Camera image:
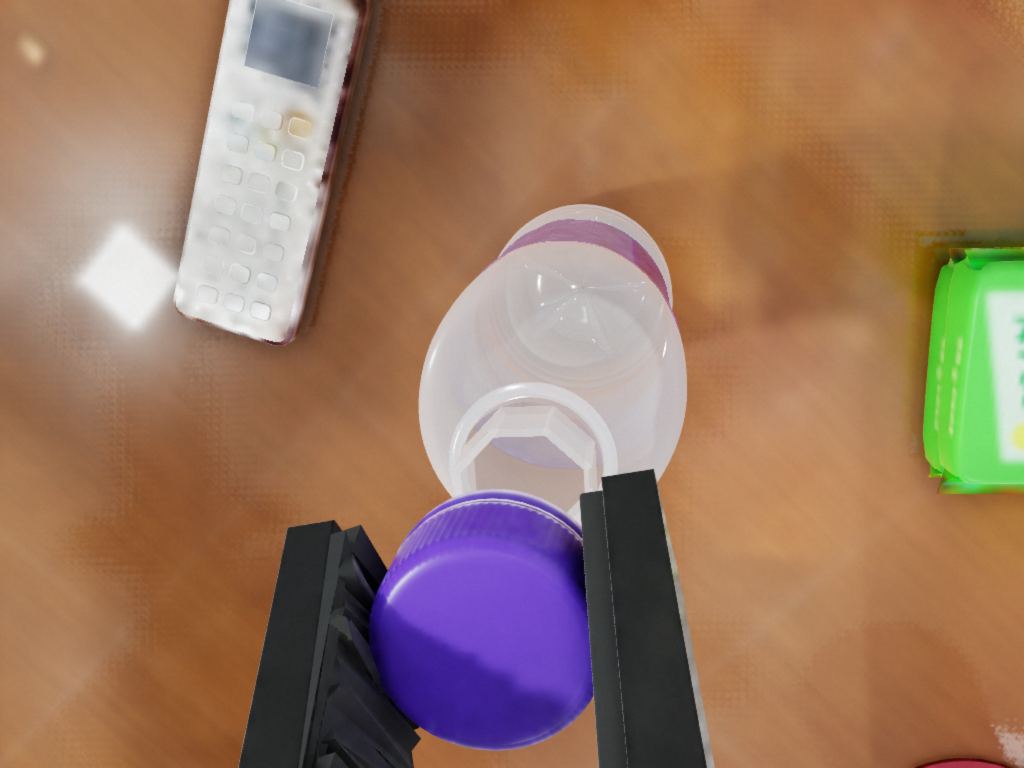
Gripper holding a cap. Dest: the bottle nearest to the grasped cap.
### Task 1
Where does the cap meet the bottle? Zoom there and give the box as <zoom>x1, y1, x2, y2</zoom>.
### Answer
<zoom>260, 348, 680, 768</zoom>
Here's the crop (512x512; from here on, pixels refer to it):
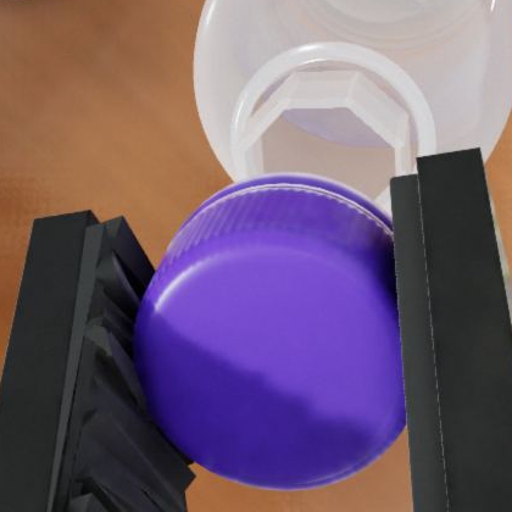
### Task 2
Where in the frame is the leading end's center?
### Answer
[294, 292]
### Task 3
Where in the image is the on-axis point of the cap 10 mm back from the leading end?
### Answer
[282, 337]
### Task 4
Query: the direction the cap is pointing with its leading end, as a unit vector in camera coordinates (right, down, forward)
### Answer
[0.12, -0.27, 0.96]
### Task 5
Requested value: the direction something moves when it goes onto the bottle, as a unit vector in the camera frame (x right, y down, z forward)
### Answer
[0.12, -0.25, 0.96]
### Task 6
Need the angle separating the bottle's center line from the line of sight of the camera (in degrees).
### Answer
22
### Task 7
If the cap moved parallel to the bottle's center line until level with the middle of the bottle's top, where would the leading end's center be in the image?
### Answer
[319, 200]
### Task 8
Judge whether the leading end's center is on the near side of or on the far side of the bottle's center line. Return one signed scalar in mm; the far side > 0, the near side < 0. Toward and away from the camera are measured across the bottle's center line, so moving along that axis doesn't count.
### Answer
2.8
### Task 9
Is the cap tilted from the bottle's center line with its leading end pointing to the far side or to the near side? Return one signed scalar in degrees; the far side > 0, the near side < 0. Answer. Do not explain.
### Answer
-1
